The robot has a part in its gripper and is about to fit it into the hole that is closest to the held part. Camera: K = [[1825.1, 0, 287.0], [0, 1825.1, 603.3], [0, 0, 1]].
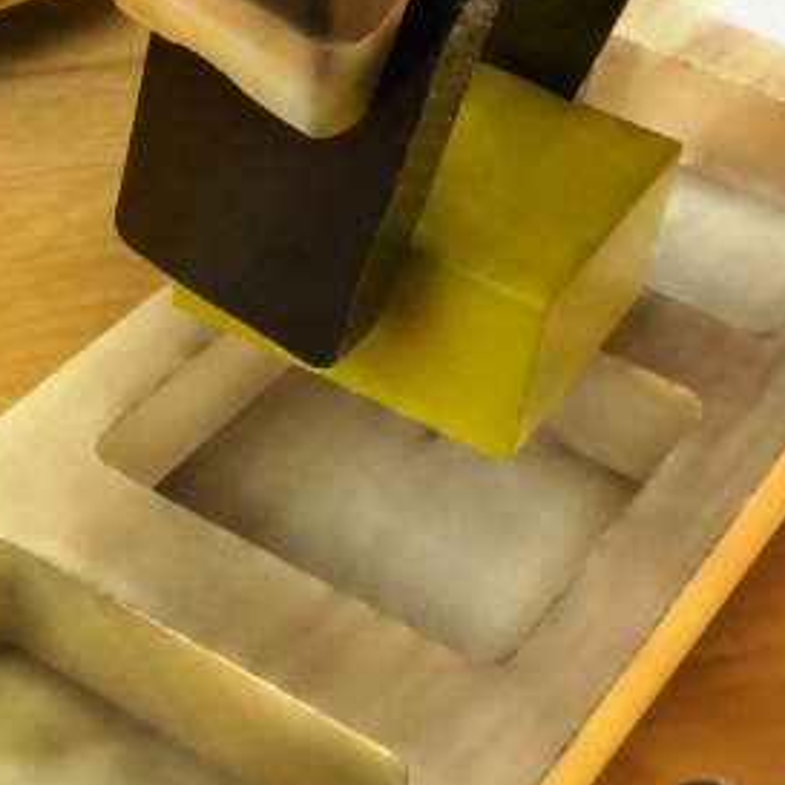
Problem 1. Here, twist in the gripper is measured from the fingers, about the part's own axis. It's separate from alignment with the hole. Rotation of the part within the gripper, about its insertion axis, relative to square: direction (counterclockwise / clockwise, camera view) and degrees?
counterclockwise, 2.7°
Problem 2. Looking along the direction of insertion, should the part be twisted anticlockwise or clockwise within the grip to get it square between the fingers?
clockwise
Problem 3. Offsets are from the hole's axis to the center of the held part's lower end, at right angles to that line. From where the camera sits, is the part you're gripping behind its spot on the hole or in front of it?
Behind
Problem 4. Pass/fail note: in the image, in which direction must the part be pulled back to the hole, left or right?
Right
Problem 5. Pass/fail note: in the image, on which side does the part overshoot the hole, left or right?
Left
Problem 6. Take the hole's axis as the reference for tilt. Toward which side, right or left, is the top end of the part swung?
right
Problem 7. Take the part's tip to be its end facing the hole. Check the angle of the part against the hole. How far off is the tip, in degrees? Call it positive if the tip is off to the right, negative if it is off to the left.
-1.5°
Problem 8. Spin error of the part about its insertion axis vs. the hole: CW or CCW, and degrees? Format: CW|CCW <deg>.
CCW 3.4
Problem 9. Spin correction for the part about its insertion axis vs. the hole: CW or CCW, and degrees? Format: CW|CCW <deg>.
CW 3.4
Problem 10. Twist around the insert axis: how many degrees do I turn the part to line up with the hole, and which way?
3.4°, clockwise
